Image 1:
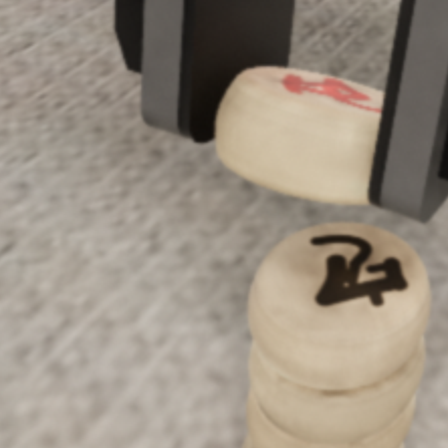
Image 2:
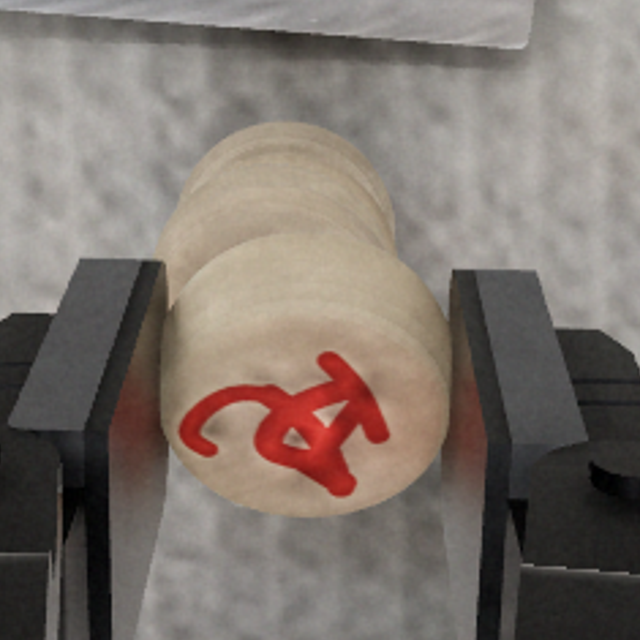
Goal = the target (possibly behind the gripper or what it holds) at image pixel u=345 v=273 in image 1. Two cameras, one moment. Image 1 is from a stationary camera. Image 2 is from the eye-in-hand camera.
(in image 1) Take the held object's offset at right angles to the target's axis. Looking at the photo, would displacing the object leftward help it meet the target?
No

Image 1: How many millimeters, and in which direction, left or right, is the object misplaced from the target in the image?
6.0 mm, left

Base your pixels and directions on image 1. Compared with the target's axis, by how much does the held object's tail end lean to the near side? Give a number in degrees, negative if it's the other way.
-23

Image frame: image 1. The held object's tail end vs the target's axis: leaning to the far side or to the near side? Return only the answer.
far side

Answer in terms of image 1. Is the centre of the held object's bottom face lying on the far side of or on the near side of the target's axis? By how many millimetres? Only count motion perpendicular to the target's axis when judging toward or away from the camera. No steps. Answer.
near side, 2.5 mm

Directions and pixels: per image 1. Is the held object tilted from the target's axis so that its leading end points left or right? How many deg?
left, 10°

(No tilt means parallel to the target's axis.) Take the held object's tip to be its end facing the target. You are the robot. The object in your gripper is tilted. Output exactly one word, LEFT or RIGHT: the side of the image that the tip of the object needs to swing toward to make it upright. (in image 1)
RIGHT
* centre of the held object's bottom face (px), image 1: (309, 174)
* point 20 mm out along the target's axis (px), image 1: (358, 161)
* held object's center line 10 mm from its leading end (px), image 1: (330, 100)
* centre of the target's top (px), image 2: (268, 326)
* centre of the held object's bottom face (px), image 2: (308, 334)
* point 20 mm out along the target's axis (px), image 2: (256, 389)
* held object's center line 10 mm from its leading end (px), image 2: (304, 413)
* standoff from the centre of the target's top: 19.3 mm
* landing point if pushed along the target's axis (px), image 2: (314, 278)
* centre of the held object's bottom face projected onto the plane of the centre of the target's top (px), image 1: (299, 284)

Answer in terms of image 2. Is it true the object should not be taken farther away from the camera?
No

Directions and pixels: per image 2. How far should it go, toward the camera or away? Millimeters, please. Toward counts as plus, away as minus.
-5.4 mm
